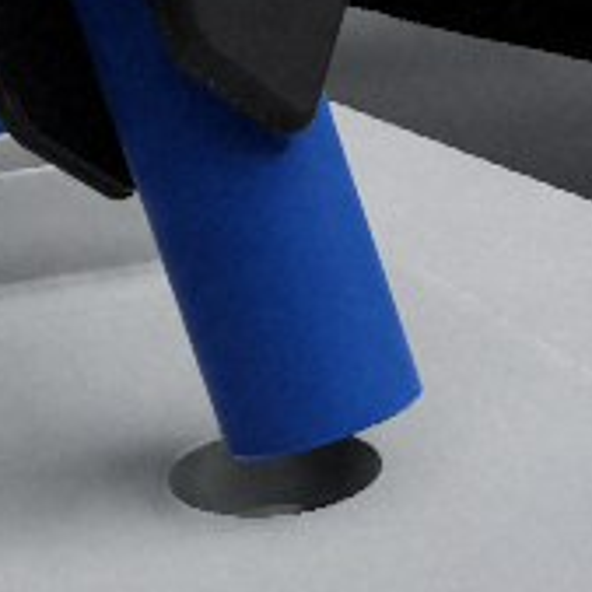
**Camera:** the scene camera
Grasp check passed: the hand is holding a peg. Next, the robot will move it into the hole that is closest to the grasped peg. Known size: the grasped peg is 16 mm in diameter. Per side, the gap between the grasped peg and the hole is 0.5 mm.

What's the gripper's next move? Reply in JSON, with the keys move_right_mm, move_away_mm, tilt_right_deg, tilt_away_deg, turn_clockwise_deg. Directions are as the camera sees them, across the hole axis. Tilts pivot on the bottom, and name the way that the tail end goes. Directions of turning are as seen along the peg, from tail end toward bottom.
{"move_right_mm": -4.5, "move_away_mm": 2.8, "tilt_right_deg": 14, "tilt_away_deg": -12, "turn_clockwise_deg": 0}

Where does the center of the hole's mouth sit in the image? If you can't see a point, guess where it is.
x=274, y=467

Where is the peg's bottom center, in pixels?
x=326, y=424

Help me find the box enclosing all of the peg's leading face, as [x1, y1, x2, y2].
[229, 389, 425, 463]

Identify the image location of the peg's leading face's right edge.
x=424, y=392

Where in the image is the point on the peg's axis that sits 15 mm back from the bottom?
x=265, y=242

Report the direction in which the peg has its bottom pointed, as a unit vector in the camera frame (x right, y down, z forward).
[0.32, 0.94, 0.08]

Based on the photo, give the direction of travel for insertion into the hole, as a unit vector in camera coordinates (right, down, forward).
[0.09, 0.95, 0.30]

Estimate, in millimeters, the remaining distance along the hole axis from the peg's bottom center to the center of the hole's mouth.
4.5 mm

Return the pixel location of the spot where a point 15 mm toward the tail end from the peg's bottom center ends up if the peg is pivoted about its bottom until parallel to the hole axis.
x=312, y=239

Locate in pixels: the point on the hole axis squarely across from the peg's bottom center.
x=269, y=416

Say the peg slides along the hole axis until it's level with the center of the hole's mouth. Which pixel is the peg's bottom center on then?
x=331, y=477

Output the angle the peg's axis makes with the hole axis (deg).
18
